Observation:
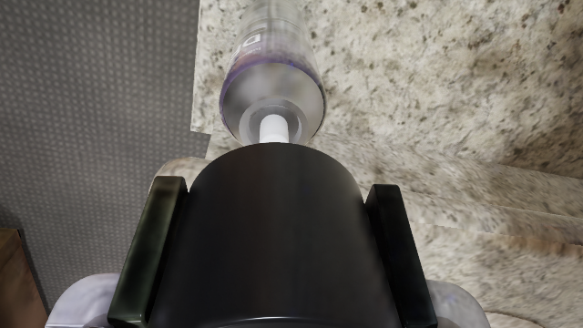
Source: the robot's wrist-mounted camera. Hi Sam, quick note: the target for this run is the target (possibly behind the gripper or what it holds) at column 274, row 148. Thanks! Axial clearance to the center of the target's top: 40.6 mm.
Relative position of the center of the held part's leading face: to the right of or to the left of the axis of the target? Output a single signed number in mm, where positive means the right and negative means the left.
0.2
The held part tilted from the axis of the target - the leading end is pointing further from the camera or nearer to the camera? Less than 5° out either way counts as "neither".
neither
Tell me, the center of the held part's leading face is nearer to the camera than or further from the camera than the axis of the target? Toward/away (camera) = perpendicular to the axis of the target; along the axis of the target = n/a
nearer
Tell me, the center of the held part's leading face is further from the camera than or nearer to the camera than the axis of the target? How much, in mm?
nearer, 3.8 mm
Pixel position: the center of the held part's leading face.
(275, 214)
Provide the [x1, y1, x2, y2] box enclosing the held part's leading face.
[186, 141, 362, 268]
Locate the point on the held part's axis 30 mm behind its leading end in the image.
(276, 309)
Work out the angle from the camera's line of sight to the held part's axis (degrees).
45°
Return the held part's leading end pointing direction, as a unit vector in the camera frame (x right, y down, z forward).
[-0.04, -0.59, 0.81]
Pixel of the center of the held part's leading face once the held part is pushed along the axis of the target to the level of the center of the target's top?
(274, 140)
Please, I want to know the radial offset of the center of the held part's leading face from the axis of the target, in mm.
3.8 mm
